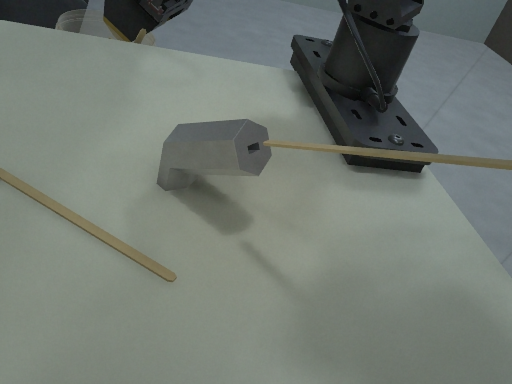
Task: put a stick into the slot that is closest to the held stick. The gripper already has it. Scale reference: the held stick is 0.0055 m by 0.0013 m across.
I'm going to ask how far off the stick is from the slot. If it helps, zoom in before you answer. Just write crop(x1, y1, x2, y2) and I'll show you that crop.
crop(200, 60, 350, 210)
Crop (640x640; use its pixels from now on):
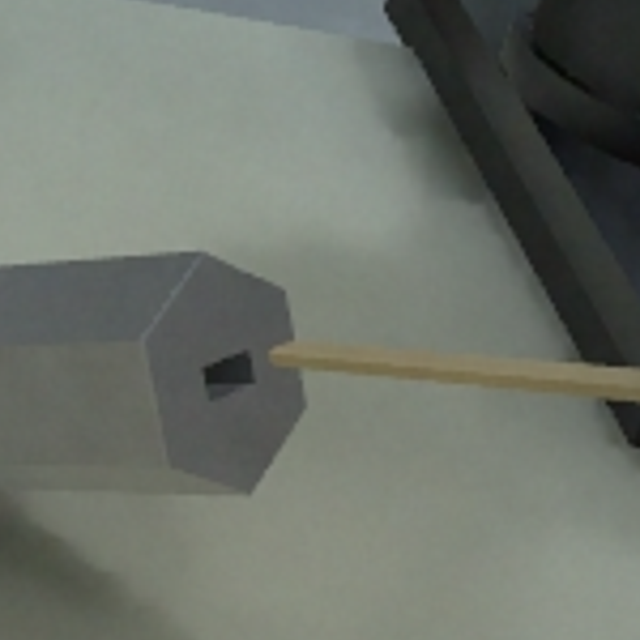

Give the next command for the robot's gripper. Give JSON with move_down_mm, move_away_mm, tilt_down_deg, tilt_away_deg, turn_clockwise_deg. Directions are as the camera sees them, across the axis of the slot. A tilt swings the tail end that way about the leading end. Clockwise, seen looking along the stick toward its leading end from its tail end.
{"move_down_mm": 2.4, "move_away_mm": 9.8, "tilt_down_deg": -5, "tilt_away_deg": 5, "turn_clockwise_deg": 0}
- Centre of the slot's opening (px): (229, 375)
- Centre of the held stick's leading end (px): (279, 352)
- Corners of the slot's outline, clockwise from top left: (202, 367), (249, 349), (255, 383), (209, 402)
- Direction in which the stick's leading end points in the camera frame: [-0.68, -0.14, 0.72]
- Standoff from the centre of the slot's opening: 16.3 mm
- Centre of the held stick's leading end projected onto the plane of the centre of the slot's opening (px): (169, 355)
